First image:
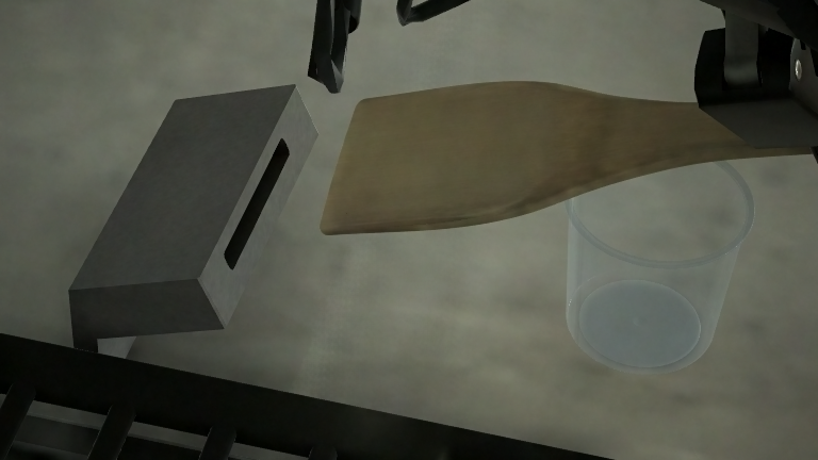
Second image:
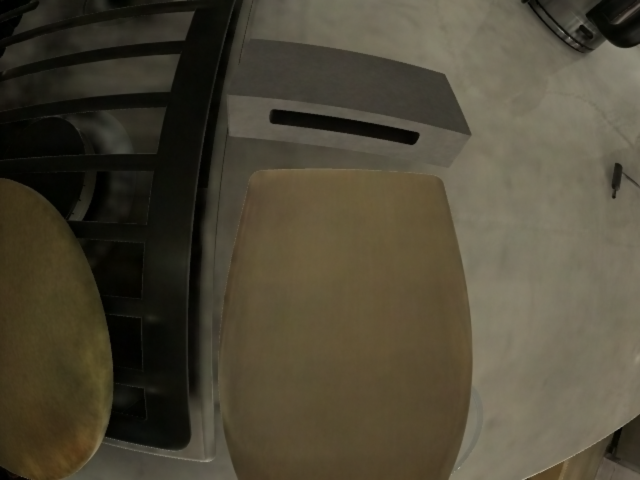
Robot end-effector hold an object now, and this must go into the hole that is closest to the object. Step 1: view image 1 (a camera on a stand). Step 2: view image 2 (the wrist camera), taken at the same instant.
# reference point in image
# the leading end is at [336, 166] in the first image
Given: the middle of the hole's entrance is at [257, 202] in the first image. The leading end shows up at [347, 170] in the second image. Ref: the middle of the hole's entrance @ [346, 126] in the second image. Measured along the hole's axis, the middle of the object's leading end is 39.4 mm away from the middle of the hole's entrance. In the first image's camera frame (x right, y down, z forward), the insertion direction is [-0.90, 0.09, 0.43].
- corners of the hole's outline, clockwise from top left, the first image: [282, 135], [290, 152], [231, 272], [222, 255]
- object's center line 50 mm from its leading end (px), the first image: [469, 154]
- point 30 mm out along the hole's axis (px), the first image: [332, 194]
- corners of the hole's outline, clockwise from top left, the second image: [269, 108], [421, 133], [414, 145], [268, 123]
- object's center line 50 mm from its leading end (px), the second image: [348, 337]
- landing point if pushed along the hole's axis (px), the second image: [344, 96]
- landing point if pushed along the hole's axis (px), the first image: [237, 177]
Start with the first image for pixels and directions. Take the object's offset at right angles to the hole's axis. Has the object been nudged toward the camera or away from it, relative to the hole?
Toward it
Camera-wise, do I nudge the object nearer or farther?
farther
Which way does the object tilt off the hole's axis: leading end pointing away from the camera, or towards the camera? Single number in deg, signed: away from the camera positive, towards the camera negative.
0
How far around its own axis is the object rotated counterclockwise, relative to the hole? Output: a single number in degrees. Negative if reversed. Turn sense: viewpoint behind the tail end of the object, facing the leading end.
11
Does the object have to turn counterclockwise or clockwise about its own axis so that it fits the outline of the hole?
clockwise
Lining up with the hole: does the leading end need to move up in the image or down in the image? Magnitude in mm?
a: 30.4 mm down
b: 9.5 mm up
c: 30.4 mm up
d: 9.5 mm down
d
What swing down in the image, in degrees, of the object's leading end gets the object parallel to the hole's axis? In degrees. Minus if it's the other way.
1
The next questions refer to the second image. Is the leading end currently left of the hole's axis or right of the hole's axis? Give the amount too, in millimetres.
left, 0.4 mm
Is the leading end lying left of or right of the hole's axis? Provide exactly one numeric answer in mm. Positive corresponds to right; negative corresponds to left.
-0.4
